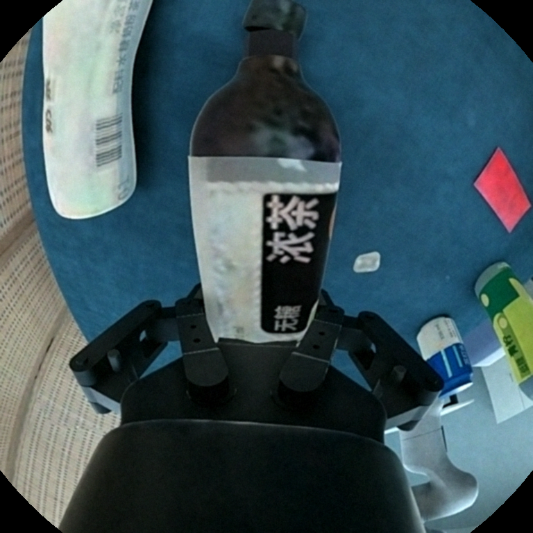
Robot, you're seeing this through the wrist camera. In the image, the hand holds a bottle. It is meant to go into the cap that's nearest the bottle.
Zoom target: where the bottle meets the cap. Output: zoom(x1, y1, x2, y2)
zoom(150, 0, 390, 240)
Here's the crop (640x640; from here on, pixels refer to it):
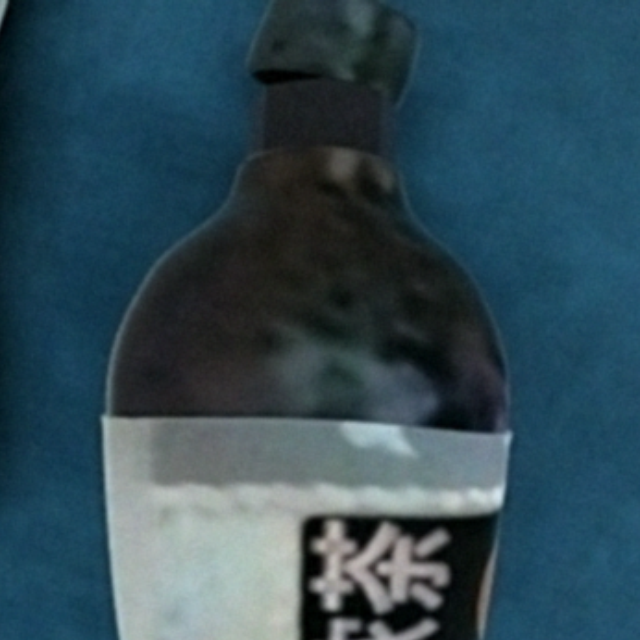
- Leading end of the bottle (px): [323, 105]
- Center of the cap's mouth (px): [321, 89]
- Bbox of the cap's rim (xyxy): [254, 68, 388, 111]
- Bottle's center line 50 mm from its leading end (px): [310, 387]
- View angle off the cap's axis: 77°
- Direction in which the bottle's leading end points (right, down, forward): [0.04, -0.84, -0.53]
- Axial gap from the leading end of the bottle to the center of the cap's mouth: 5.9 mm
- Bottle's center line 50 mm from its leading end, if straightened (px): [243, 370]
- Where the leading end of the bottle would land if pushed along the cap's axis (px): [334, 75]
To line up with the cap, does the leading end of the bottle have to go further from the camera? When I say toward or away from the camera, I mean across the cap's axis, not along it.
Yes
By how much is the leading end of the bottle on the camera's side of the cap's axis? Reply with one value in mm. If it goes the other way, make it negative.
13.7
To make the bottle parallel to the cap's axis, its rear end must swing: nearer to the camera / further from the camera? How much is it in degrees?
Further, 13°
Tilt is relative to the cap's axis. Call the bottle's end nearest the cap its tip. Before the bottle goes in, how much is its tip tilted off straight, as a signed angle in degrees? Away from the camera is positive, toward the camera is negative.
+13°
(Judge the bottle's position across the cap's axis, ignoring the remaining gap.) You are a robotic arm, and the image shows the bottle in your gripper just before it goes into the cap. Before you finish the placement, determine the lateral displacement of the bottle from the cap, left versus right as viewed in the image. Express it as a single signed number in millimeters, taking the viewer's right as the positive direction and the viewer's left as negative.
+1.2 mm
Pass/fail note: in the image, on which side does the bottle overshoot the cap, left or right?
Right
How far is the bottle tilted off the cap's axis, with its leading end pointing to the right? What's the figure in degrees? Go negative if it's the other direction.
-13
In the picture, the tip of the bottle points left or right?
left
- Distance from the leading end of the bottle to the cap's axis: 13.8 mm
